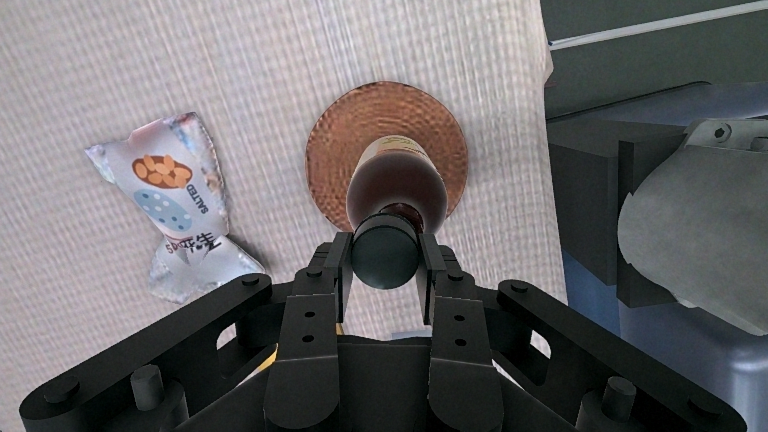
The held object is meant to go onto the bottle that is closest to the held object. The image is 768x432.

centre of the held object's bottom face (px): (385, 243)
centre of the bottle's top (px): (398, 235)
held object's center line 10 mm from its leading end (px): (385, 252)
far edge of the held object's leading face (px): (386, 272)
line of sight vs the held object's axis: 22.3°
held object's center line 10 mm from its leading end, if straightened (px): (385, 252)
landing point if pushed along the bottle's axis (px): (385, 239)
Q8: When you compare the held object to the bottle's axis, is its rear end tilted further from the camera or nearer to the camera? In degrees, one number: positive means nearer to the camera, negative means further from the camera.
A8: -0.6
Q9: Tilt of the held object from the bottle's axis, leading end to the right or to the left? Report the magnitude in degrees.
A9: right, 0.2°
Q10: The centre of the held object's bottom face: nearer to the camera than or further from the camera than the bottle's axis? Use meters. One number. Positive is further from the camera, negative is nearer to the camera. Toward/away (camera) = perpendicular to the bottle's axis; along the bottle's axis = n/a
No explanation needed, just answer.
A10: +0.0018
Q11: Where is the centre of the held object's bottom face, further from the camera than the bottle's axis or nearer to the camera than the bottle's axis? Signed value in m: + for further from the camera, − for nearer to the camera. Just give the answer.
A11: +0.0018
